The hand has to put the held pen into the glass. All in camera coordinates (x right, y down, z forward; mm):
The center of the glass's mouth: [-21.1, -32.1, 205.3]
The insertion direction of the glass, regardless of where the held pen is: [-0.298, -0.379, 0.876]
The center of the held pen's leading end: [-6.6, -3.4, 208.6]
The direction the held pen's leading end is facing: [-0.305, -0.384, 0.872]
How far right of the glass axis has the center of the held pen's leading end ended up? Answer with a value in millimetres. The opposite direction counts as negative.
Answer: 11.4

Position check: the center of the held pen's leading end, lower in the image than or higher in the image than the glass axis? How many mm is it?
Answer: lower, 27.6 mm

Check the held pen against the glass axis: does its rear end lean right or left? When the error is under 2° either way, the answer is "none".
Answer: none

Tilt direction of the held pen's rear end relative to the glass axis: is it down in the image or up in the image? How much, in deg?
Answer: 0°
